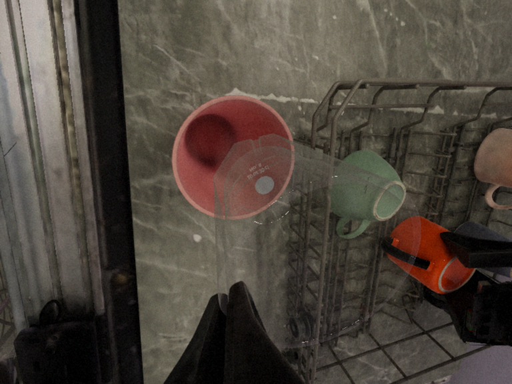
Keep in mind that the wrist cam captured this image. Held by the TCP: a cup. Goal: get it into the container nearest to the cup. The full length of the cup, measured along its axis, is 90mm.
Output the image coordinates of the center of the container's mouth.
(237,162)
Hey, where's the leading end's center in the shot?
(261,181)
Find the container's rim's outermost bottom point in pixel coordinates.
(238,216)
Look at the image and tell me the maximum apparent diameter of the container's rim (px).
118
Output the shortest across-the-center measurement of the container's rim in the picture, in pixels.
113
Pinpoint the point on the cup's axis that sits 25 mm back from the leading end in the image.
(273,198)
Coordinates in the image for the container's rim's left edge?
(176,166)
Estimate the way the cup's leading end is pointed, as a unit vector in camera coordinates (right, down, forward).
[-0.26, -0.43, 0.86]
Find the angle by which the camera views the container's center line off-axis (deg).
18
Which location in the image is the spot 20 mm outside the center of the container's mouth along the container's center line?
(245,168)
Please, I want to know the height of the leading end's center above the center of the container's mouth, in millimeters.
15.3
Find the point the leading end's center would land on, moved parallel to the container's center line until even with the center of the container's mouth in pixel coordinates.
(255,175)
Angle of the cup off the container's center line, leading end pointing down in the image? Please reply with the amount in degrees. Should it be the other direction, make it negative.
-8
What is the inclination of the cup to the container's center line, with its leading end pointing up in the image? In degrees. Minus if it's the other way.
8
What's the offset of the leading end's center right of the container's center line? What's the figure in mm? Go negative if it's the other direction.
12.6
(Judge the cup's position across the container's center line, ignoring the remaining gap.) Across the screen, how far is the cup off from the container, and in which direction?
12.6 mm to the right
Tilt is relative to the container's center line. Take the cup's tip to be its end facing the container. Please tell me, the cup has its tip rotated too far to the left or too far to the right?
Too far to the right.
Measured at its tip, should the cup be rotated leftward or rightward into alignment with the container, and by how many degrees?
Leftward, 3°
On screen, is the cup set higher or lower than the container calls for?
lower
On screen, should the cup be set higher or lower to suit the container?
higher
